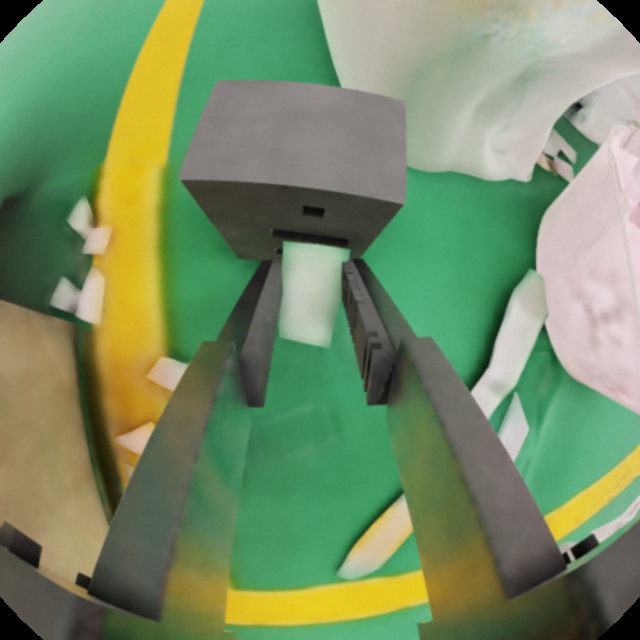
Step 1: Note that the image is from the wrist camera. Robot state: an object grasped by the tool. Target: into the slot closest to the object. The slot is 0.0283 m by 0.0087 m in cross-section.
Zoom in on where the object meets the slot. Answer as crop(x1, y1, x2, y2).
crop(200, 180, 390, 370)
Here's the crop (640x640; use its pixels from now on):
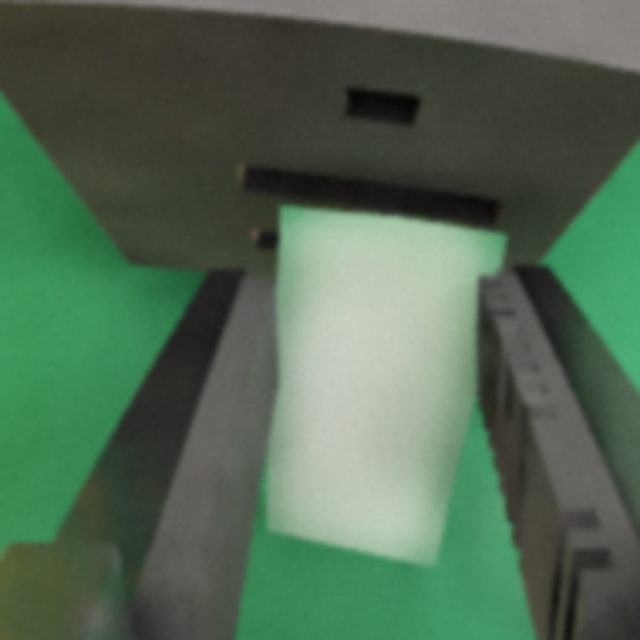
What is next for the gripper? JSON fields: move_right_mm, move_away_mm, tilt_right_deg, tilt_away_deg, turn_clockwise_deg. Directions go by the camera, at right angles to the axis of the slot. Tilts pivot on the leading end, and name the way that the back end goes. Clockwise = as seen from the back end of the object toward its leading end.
{"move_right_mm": -2.9, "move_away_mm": 4.8, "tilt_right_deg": 1, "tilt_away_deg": -12, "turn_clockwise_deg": 7}
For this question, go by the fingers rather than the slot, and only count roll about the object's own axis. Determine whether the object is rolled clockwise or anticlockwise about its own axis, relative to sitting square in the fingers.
Anticlockwise
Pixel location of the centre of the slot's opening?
(369, 194)
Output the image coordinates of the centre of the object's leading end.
(394, 217)
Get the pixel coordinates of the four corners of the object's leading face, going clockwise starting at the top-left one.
(281, 202), (507, 232), (506, 235), (287, 205)
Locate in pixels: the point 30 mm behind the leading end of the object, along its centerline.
(353, 507)
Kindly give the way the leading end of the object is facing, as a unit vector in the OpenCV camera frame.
[0.14, -0.98, -0.15]
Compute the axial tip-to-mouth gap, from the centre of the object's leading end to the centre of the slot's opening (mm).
3.8 mm
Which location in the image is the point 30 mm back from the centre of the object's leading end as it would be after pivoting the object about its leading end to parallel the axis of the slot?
(357, 514)
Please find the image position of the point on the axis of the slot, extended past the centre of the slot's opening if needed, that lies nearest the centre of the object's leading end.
(365, 228)
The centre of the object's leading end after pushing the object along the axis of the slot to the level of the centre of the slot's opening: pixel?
(399, 183)
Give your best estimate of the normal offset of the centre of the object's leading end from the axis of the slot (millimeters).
5.6 mm
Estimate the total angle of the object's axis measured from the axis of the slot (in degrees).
12.3°
